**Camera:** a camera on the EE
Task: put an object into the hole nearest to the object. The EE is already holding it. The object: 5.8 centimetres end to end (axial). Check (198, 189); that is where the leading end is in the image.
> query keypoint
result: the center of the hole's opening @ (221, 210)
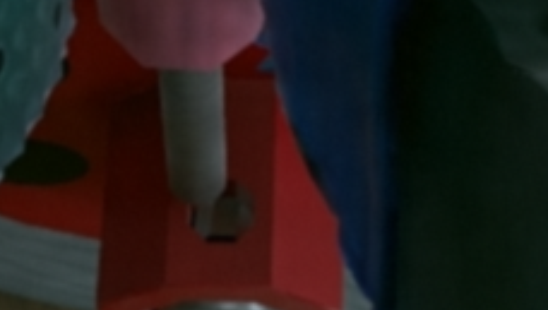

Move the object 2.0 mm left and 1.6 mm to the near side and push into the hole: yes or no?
No. That move goes the wrong way. Swing the object's tail end 6° to the near side, pivoting on its leading end. Move the object 2.0 mm right and 1.6 mm to the near side. Then push it straight in.
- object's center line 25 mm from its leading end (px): (188, 40)
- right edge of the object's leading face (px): (223, 188)
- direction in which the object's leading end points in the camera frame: [-0.01, 0.59, 0.81]
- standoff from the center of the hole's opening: 0.9 mm
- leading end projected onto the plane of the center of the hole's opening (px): (198, 193)
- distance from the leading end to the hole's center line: 2.6 mm
